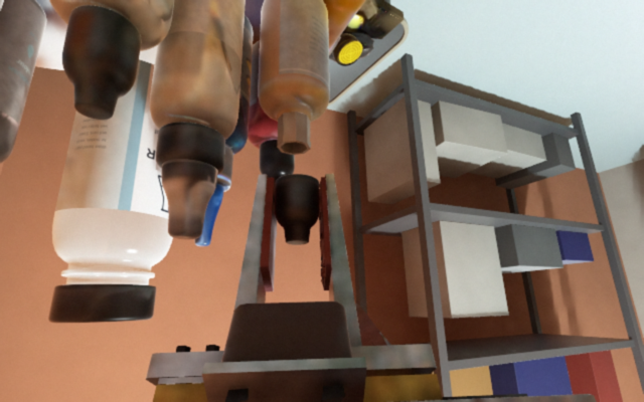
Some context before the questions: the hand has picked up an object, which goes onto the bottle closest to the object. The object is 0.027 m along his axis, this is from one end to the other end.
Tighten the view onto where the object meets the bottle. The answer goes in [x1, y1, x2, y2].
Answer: [230, 100, 380, 250]
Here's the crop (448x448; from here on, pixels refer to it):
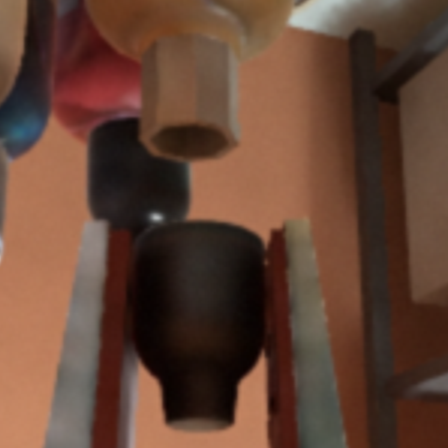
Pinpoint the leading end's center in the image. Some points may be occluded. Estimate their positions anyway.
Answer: (199, 245)
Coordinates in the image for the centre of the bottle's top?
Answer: (189, 141)
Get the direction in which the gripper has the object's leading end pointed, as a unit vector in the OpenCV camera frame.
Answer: [-0.02, -0.94, 0.33]
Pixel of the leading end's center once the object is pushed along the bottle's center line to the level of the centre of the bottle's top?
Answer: (199, 145)
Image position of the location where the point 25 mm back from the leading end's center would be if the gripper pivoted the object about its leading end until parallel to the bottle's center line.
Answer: (199, 412)
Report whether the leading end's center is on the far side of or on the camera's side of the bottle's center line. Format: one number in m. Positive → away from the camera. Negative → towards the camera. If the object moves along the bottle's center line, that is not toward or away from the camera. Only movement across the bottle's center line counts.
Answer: 0.0011
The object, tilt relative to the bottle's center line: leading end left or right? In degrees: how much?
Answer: 0 degrees
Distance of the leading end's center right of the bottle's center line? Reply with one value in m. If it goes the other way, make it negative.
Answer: 0.0015
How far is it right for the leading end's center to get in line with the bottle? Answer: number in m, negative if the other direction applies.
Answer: -0.0015
